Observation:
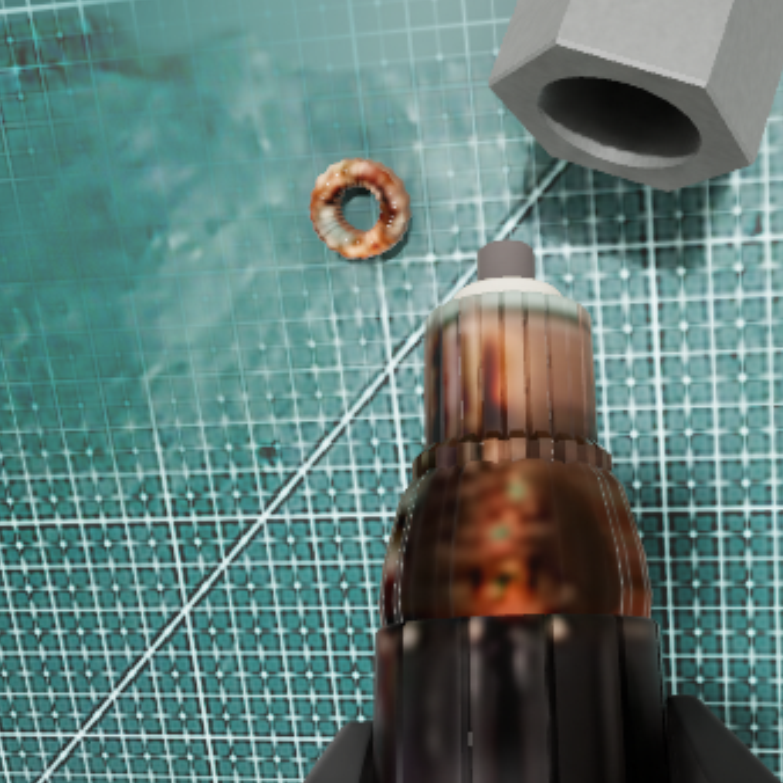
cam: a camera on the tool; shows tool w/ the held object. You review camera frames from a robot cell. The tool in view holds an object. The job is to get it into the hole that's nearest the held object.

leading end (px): [505, 250]
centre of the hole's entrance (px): [618, 125]
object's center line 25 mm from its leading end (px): [512, 457]
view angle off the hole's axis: 64°
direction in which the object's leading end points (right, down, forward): [-0.03, -0.95, 0.31]
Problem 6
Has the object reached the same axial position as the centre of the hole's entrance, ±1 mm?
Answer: no
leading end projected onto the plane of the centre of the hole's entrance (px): [555, 107]
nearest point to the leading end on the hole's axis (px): [570, 269]
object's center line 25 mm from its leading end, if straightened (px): [435, 450]
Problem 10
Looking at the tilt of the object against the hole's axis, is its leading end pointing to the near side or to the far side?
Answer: far side
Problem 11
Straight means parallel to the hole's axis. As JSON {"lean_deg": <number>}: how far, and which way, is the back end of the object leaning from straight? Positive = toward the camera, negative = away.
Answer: {"lean_deg": 8}
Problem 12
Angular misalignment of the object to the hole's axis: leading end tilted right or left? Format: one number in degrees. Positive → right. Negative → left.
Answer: -19
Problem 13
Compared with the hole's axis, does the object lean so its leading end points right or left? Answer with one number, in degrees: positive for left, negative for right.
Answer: +19
